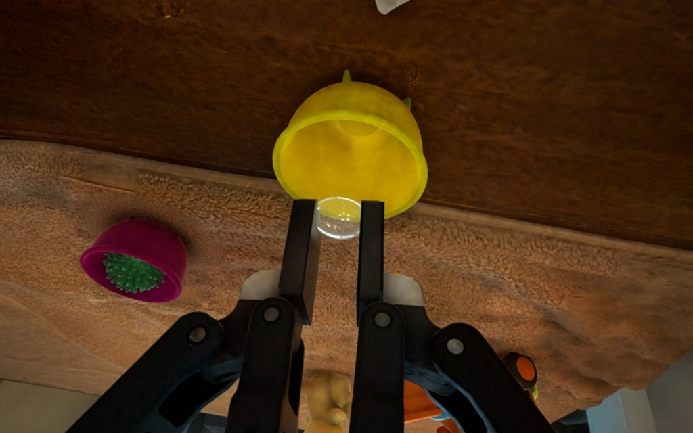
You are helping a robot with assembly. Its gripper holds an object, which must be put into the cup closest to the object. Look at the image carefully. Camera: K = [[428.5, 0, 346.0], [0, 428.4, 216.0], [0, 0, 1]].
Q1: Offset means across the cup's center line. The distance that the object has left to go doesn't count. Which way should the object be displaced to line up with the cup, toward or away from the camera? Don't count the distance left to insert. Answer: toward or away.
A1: away

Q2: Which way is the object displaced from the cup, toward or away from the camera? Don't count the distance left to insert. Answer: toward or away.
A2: toward

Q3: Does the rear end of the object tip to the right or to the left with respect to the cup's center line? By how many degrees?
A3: right, 4°

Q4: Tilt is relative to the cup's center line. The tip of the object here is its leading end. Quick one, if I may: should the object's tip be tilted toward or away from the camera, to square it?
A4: Toward

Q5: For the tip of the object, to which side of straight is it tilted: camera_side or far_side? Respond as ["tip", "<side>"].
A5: ["tip", "far_side"]

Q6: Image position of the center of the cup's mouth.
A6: (348, 175)

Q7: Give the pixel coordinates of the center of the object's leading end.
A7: (340, 211)

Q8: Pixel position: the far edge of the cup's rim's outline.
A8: (340, 217)

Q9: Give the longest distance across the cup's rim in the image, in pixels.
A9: 143 px

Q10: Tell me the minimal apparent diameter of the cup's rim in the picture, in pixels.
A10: 96 px

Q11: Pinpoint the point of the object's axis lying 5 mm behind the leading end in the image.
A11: (339, 223)

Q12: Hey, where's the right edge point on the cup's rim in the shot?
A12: (418, 189)

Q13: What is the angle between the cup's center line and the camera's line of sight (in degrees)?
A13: 48°

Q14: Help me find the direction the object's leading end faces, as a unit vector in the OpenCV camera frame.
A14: [0.06, -0.77, 0.64]

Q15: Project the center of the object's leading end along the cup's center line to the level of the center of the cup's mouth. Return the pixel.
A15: (349, 167)

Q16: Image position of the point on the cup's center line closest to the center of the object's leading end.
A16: (340, 220)

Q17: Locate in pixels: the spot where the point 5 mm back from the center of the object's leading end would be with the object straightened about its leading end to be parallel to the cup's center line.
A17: (338, 223)
